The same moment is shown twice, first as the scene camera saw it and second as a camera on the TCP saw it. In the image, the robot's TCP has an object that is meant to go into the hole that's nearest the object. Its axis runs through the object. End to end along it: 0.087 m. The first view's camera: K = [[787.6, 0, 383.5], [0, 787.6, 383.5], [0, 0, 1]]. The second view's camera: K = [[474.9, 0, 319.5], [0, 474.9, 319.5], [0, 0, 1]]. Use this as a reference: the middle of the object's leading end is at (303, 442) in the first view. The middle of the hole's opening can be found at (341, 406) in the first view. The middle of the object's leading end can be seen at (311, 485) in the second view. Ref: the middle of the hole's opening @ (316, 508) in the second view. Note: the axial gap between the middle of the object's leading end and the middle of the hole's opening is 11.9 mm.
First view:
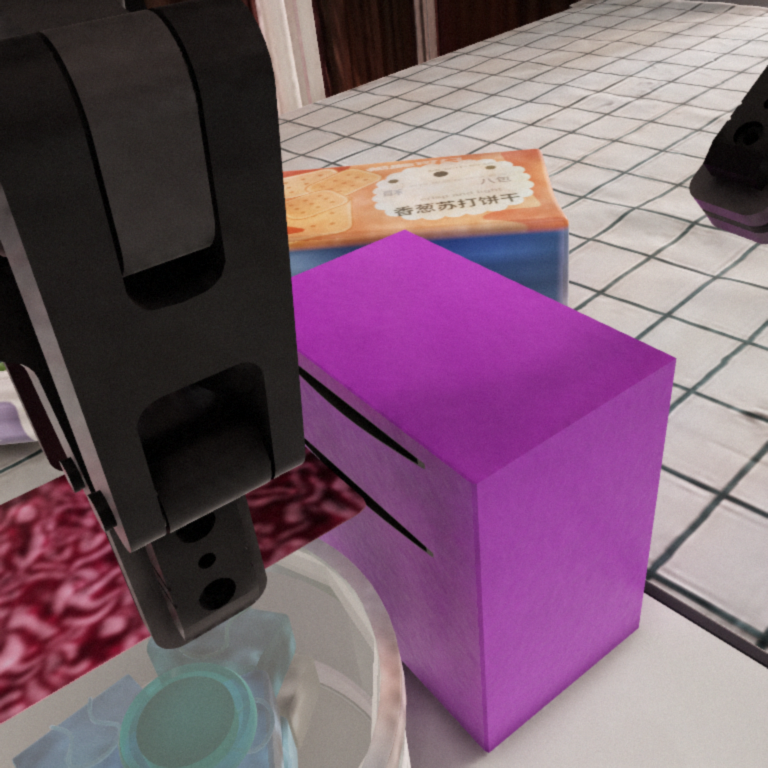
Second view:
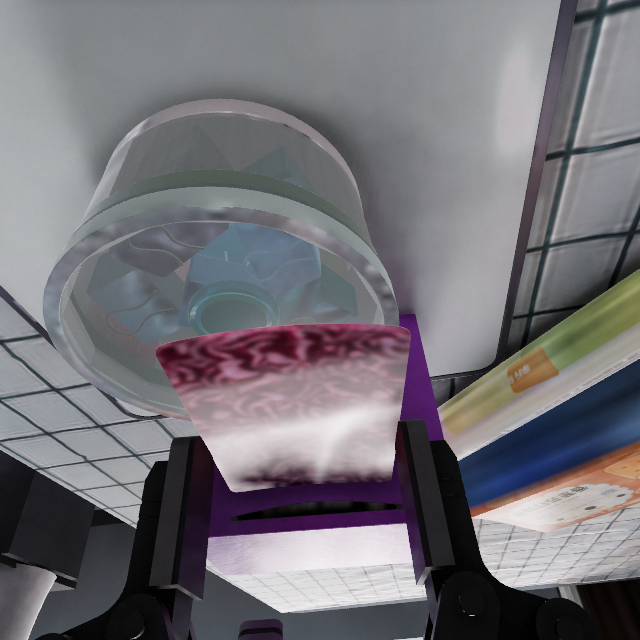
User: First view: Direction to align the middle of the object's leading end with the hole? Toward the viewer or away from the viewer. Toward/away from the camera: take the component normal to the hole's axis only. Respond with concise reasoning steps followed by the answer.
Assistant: The first view: leading end at (303, 442), hole at (341, 406)
The second view: leading end at (311, 485), hole at (316, 508)
Let g be the gap along the axis, d the offset away from the first view's camera, and s the offset downward in the first view
s ≈ 3.5 mm
In the first view it looks 11.8 mm out along the axis: 0.93 g + 0.38 d = 11.8
In the second view it looks 0.1 mm across the axis (right is positive): 0.87 d - 0.5 s = 0.1
Solving: g = 11.8 mm, d = 2.1 mm
So: toward
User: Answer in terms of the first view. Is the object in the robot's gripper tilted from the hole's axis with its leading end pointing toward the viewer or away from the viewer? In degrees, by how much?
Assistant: 1 degree toward
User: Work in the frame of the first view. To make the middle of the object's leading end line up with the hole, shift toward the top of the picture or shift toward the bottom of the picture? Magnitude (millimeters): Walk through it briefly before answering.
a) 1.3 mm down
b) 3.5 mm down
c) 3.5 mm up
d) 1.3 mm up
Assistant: Leading end at (303, 442), hole at (341, 406)
Gap along the axis ≈ 11.9 mm
Pushed straight in, it lands at (345, 420)
Its miss has a component of 14.7 px toward the bottom of the picture
Scale that way ≈ 4.21 px/mm
Offset = 14.7 / 4.21 = 3.5 mm
So: c
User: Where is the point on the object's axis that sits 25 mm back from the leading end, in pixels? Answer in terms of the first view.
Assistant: (206, 495)
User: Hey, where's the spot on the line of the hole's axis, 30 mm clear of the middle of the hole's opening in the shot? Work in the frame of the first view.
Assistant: (229, 464)
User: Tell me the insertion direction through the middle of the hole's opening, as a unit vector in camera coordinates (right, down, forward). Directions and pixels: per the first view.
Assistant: [0.80, -0.42, 0.43]
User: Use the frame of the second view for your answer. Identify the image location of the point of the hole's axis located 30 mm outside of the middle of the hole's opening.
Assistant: (308, 477)
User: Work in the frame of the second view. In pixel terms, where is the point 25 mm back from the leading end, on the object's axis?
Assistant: (305, 454)
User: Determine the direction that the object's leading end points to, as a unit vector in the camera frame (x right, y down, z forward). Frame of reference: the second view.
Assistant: [0.06, 0.65, 0.76]
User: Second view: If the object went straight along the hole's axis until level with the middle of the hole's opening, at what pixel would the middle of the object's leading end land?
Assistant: (314, 497)
